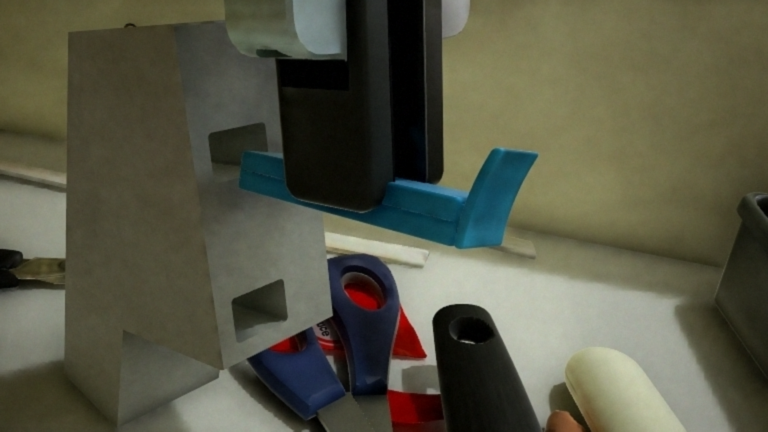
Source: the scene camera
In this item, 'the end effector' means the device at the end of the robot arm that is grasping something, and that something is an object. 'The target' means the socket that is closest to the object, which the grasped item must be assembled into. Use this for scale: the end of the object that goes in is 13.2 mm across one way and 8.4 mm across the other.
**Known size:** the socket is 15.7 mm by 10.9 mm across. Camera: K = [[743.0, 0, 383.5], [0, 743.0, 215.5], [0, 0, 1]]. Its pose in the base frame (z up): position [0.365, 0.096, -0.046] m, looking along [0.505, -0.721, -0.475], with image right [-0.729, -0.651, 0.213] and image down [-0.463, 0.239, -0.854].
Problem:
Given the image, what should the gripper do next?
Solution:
Swing the object's back end 4 degrees up in the image, pivoting on its leading end. Twist it 14 degrees counterclockwise, as seen from its back end. Move the object 3.4 mm up in the image and 1.4 mm closer to the camera. Then push it straight in.
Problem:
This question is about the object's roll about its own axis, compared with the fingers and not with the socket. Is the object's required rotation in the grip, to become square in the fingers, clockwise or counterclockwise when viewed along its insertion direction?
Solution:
Counterclockwise
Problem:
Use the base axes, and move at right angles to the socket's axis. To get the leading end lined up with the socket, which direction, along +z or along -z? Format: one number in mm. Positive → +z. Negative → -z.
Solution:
3.4
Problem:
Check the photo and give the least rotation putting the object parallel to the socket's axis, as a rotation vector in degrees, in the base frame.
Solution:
[0, 4, 0]
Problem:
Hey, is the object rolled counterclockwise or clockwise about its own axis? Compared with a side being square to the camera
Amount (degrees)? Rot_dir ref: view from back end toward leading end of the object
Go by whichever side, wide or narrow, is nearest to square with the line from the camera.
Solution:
8 degrees counterclockwise
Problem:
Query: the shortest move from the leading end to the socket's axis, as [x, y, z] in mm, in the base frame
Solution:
[1.3, 0.5, 3.4]
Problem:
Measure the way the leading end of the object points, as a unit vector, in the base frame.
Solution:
[0.95, 0.00, -0.30]
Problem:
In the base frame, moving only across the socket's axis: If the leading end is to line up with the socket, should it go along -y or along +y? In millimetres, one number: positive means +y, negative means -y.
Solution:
0.5
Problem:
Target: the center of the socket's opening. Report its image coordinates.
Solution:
[240, 152]
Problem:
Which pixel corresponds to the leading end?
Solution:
[262, 170]
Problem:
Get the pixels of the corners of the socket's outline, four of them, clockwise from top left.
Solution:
[207, 133], [264, 121], [270, 169], [214, 184]
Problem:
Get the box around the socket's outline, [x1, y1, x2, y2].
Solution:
[207, 121, 270, 184]
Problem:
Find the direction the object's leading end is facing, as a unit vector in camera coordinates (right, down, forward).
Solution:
[-0.76, -0.19, 0.62]
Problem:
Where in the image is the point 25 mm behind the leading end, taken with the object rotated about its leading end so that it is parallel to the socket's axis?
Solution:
[347, 181]
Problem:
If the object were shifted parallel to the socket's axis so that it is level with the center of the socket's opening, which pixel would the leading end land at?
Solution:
[243, 168]
